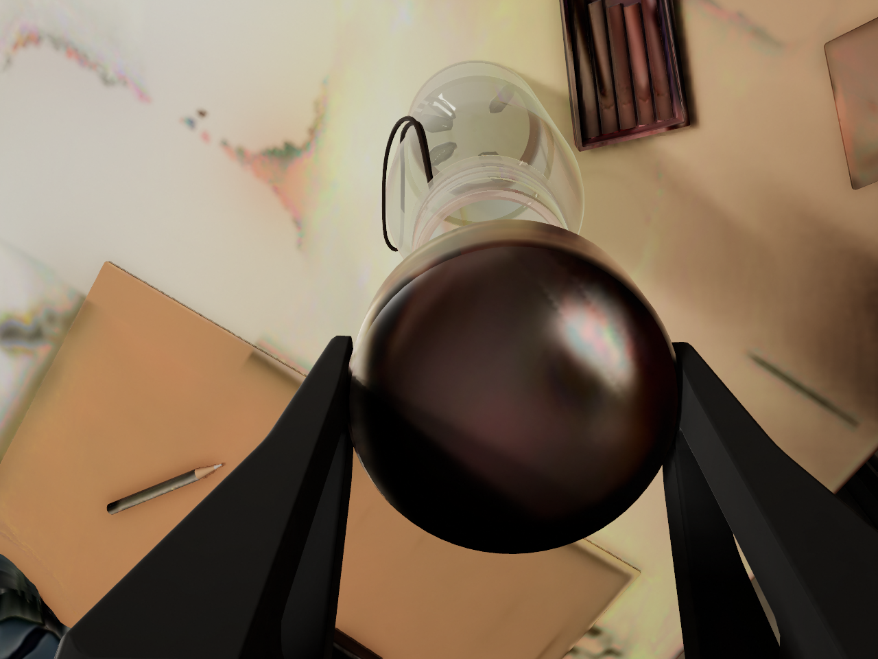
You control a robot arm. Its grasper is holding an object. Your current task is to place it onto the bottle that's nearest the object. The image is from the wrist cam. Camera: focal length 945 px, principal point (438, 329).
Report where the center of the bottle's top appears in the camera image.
(493, 270)

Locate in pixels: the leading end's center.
(506, 367)

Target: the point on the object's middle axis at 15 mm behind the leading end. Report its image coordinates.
(511, 396)

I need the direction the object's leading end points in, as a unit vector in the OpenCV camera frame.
[0.02, -0.28, 0.96]

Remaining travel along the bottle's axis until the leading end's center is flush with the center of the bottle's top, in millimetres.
104.4 mm

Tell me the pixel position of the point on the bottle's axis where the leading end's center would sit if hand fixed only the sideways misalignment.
(516, 437)

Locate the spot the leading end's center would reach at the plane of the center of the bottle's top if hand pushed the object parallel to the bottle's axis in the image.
(487, 222)

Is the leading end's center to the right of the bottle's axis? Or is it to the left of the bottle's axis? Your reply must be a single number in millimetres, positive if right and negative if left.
0.0

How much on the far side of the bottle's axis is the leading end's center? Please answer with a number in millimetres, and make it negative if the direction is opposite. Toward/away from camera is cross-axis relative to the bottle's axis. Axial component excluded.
-14.2

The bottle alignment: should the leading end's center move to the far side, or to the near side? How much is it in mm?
14.2 mm to the far side

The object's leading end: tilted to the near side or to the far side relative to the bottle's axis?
far side

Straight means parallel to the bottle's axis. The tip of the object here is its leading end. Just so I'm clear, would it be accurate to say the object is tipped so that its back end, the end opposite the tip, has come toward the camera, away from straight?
Yes
